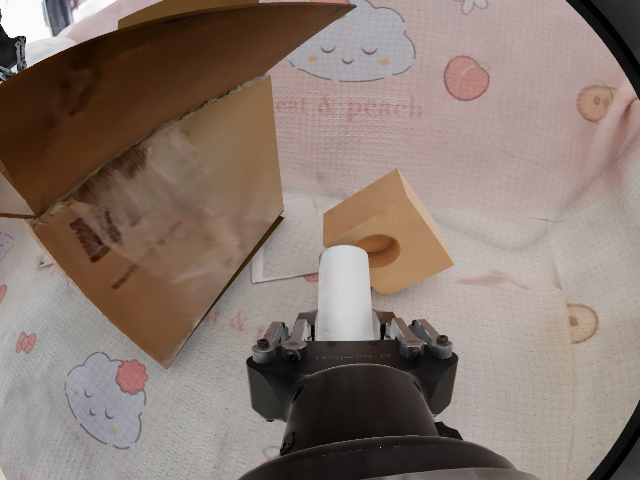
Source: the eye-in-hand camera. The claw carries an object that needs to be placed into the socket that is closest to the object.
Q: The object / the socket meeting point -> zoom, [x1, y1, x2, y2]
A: [220, 170, 420, 370]
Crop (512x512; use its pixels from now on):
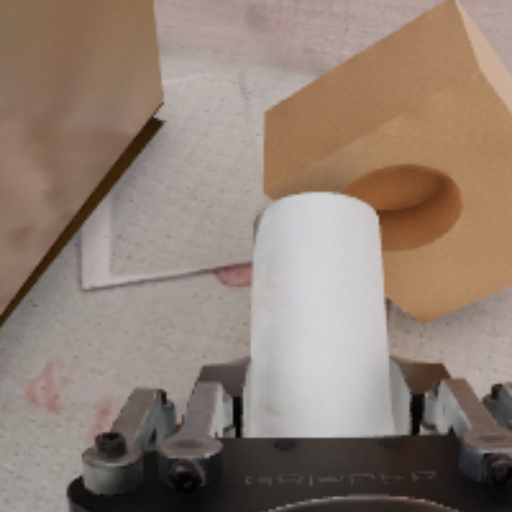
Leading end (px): (316, 225)
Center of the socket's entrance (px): (399, 210)
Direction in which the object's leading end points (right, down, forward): [0.01, -0.84, 0.54]
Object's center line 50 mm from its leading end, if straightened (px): (321, 353)
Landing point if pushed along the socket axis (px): (315, 208)
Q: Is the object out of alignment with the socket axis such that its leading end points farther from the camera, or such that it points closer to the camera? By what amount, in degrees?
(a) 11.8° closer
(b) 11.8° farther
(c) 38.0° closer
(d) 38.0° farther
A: a
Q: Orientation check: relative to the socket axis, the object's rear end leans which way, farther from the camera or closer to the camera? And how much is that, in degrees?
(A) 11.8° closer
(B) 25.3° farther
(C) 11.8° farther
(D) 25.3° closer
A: C
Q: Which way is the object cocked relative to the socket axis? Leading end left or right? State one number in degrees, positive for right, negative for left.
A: 1.8
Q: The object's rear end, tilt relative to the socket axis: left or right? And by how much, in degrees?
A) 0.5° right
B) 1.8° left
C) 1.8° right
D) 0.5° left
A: B
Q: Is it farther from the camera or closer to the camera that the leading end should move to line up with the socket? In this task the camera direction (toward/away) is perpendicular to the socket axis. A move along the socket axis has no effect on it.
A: Farther
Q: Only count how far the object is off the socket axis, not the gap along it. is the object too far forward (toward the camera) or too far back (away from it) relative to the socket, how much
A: too far forward, 5.6 mm
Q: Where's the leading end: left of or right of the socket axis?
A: Left
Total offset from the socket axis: 29.2 mm
